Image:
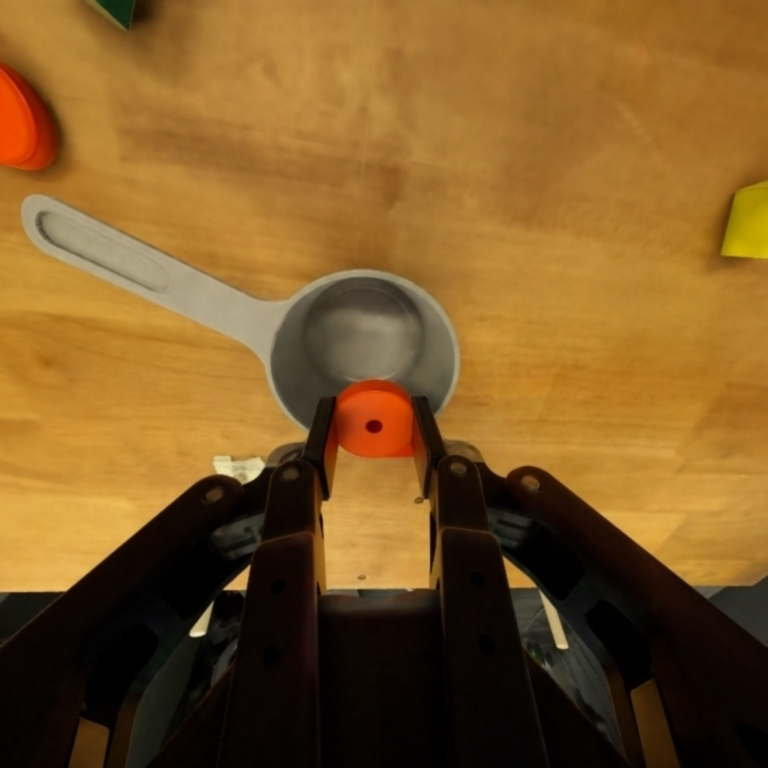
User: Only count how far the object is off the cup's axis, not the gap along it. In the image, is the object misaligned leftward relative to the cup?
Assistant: No

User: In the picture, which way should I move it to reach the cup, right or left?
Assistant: left

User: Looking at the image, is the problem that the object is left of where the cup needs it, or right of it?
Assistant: It's right of it.

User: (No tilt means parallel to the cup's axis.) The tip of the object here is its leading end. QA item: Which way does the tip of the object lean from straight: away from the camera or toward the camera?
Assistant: The tip leans 4° toward the camera.

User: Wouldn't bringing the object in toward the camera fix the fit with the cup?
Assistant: Yes

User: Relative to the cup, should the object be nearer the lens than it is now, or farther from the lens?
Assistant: Nearer

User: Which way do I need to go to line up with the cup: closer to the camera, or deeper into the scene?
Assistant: Closer to the camera.
